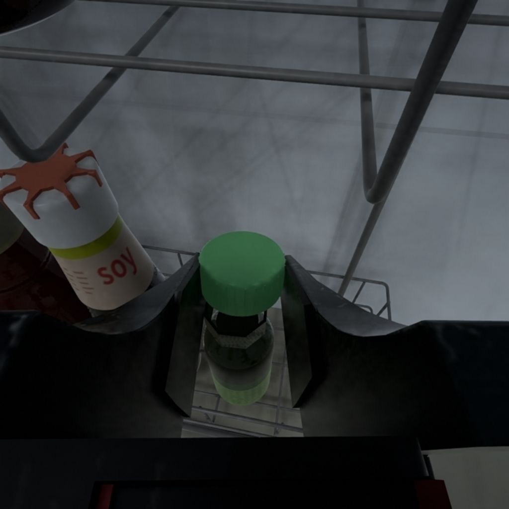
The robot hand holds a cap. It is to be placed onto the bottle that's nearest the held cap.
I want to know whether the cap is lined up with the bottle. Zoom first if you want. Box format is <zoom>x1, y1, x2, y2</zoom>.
<zoom>140, 220, 290, 370</zoom>
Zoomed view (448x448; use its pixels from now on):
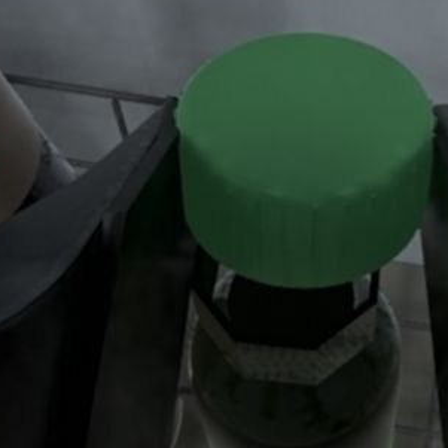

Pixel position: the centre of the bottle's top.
(289, 257)

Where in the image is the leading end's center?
(304, 193)

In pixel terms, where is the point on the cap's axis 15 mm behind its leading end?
(305, 118)

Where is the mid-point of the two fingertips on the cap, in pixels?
(306, 97)

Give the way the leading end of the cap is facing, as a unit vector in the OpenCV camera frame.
[-0.03, 0.77, 0.64]

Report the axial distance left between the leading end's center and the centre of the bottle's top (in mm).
9.8 mm

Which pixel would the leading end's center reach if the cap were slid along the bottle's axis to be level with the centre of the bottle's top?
(306, 225)

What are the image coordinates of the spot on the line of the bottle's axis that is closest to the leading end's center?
(286, 226)

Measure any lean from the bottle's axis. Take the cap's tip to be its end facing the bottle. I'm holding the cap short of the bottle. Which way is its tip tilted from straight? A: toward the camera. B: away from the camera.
A

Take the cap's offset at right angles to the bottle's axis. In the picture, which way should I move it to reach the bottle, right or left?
left

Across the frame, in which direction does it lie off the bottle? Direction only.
right

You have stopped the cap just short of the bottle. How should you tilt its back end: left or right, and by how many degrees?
Left, 3.4°

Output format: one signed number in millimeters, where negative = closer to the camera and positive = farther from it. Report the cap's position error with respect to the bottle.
5.4
